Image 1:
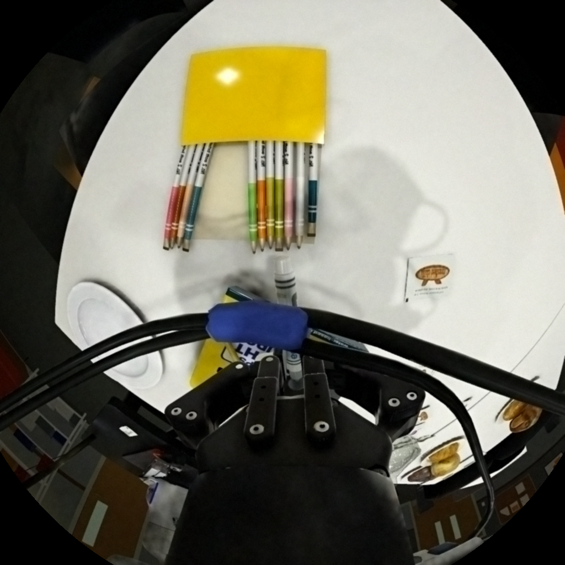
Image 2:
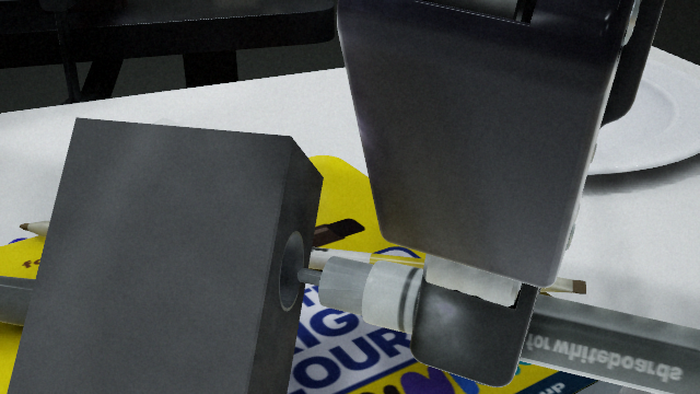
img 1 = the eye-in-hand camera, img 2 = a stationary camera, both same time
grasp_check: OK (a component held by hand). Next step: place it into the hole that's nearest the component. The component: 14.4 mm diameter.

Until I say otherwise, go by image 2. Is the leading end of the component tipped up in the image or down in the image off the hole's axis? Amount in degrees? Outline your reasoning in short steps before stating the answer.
Leading end at (297, 273)
50 mm back along its center line: (513, 323)
If it were straight, that would be at (518, 301)
The difference has a component of 21.7 px down in the image
At about 4.73 px/mm, that's 21.7 / 4.73 = 4.6 mm
Its back end leans asin(4.6 / 50) = 5° that way, so its leading end points up in the image
Answer: up, 5°
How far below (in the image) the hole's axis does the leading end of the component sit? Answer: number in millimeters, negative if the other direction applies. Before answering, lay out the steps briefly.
Leading end at (297, 273), hole at (292, 271)
Gap along the axis ≈ 1.3 mm
Pushed straight in, it lands at (292, 273)
Its miss has a component of 2.2 px down in the image
Scale that way ≈ 4.36 px/mm
Offset = 2.2 / 4.36 = 0.5 mm
Answer: 0.5
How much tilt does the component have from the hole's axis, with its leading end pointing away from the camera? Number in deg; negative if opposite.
6
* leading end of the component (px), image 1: (297, 380)
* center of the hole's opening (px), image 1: (297, 382)
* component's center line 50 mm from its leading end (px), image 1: (291, 336)
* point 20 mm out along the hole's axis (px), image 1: (292, 367)
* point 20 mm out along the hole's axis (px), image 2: (376, 281)
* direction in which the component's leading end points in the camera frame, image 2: [-0.93, -0.18, 0.34]
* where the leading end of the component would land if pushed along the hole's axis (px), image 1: (297, 381)
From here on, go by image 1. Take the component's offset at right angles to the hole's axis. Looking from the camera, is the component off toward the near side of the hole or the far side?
Far side
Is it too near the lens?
No
